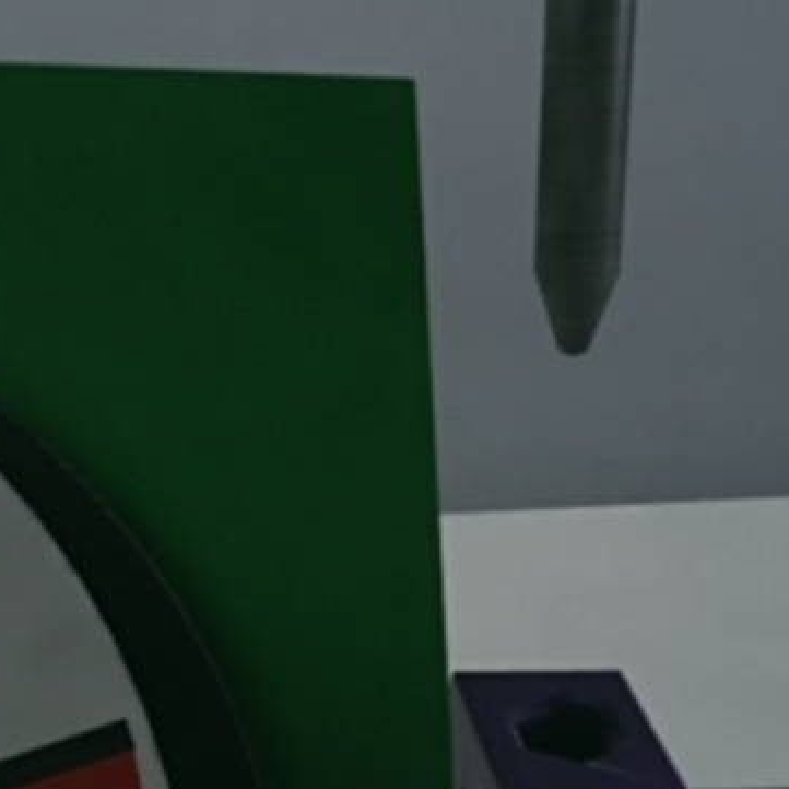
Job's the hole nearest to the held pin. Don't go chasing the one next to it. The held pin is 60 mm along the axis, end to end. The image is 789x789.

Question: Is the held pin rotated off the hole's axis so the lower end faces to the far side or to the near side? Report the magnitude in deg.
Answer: 0 degrees
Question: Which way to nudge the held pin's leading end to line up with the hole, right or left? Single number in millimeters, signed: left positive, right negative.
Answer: -2.8
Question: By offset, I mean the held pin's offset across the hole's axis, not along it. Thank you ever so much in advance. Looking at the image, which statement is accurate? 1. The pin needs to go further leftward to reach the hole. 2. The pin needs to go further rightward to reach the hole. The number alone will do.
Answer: 2
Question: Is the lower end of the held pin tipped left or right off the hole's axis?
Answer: Right
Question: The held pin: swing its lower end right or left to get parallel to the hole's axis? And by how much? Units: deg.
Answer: Left, 4 degrees
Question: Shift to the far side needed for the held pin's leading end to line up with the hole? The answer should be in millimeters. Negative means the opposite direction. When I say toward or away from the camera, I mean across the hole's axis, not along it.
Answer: -0.3
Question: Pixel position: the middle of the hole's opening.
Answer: (566, 728)
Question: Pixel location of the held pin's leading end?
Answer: (572, 352)
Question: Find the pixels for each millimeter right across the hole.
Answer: 13.4
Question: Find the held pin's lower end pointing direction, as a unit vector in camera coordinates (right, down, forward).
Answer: [-0.01, 0.92, 0.39]
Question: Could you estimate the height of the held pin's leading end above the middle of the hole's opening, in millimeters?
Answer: 29.5 mm
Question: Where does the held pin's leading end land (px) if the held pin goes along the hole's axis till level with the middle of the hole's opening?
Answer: (529, 721)
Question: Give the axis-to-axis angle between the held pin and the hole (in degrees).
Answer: 4 degrees
